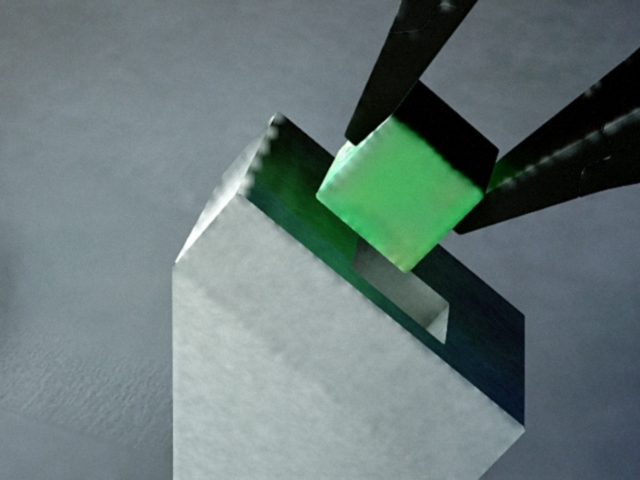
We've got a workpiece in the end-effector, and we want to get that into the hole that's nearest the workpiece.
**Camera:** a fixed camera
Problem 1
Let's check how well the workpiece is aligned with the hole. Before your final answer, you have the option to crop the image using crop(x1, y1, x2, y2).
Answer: crop(100, 30, 490, 420)
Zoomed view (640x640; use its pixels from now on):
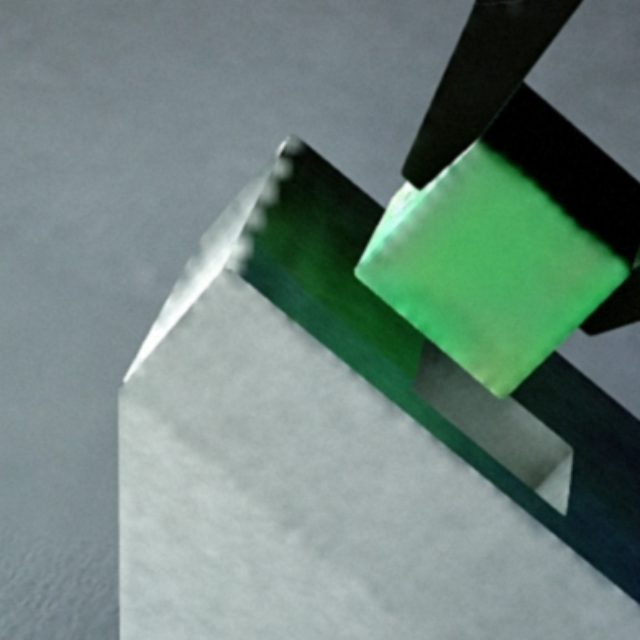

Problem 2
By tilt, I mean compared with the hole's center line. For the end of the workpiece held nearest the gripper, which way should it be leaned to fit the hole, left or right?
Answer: left

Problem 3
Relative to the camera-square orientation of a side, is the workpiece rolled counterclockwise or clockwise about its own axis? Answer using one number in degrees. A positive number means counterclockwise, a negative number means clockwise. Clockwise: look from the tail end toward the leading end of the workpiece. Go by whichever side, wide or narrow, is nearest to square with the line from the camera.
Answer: 8.9

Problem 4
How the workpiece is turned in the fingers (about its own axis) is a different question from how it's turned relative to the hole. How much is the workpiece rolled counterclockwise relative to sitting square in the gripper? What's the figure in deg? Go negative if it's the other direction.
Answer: 0.2

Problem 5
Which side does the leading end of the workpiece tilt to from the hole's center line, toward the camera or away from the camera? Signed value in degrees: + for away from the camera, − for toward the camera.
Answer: 9.2

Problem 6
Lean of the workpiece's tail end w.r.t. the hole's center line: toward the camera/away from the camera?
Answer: toward
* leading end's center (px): (444, 298)
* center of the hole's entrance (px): (495, 420)
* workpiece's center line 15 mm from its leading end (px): (514, 227)
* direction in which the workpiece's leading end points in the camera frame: [-0.62, 0.64, 0.45]
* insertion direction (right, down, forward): [-0.63, 0.71, 0.30]
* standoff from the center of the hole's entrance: 9.2 mm
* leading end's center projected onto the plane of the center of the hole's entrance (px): (402, 345)
